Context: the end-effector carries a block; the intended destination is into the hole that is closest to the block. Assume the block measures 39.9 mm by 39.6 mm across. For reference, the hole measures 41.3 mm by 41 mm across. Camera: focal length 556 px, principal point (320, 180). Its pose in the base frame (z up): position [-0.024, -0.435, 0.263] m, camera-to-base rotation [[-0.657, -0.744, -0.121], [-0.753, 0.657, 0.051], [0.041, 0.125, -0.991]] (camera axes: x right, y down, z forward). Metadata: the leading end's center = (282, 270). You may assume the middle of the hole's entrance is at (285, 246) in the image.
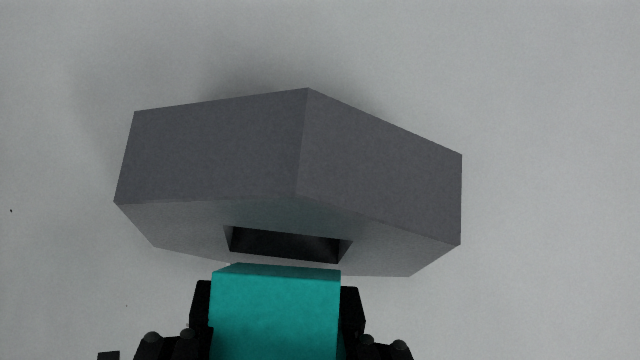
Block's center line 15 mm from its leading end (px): (279, 314)
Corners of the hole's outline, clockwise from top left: (222, 224), (353, 240), (337, 264), (229, 251)
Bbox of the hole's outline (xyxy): [222, 224, 353, 264]
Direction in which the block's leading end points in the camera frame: [0.07, -0.99, 0.07]
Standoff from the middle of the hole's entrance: 8.2 mm
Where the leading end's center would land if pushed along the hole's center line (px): (285, 246)

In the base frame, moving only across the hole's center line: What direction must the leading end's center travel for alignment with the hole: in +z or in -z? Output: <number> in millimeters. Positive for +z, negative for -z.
0.0

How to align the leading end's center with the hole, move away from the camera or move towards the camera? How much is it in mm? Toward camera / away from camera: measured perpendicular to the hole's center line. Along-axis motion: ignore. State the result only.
0.0 mm

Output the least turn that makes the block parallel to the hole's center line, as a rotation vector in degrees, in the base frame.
[10, 11, -3]

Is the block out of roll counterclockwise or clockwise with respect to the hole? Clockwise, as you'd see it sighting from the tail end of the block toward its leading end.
Counterclockwise

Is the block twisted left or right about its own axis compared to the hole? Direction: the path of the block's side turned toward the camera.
Left

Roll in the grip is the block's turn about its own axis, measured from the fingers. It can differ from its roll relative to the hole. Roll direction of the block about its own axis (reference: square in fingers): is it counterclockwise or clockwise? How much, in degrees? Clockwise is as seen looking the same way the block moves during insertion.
9° counterclockwise

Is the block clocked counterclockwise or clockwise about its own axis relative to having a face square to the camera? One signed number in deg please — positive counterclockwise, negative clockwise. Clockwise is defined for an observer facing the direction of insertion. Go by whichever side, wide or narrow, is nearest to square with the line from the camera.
6

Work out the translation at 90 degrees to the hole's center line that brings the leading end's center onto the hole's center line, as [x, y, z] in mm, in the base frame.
[0.0, 0.0, 0.0]

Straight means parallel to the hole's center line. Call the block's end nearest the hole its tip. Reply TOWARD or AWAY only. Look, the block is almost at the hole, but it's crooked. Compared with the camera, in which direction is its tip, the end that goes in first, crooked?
TOWARD

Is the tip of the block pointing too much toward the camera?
Yes

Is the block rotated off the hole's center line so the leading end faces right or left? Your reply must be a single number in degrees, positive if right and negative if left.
-3
